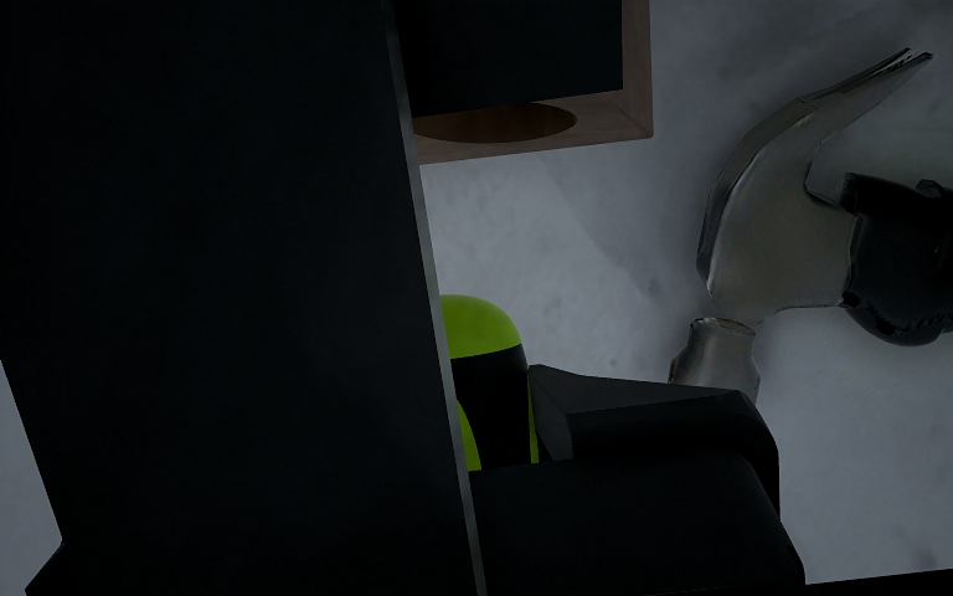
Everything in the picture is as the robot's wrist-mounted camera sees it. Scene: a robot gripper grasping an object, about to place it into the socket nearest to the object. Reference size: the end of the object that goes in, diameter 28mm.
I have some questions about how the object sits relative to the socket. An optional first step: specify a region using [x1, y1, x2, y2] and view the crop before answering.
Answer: [270, 20, 750, 500]
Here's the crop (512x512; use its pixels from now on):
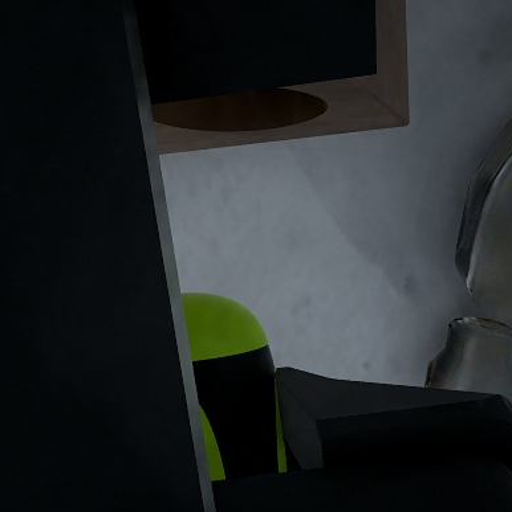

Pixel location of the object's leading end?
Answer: [183, 292]

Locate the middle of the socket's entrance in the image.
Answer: [235, 110]

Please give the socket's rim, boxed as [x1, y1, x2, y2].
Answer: [143, 85, 327, 131]

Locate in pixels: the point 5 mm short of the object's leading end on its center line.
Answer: [187, 323]

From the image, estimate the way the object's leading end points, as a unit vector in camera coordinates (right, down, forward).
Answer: [-0.11, -0.99, -0.08]

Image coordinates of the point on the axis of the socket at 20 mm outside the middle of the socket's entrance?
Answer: [238, 235]

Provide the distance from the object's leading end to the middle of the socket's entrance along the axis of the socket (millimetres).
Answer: 28.7 mm

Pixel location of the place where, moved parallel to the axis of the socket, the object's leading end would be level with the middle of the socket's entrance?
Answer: [180, 117]

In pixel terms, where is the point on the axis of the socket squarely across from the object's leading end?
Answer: [239, 289]

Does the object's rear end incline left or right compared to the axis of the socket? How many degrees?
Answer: Right, 5°

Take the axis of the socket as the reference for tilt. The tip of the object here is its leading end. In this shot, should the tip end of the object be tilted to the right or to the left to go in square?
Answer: It should be tilted to the right.

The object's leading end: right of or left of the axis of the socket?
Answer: Left

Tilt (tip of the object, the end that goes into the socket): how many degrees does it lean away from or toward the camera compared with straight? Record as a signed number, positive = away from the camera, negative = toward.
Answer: -8°

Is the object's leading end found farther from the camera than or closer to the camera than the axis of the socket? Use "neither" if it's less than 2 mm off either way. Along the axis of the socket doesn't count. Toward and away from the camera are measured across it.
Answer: Farther

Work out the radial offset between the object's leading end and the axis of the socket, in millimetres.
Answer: 9.7 mm
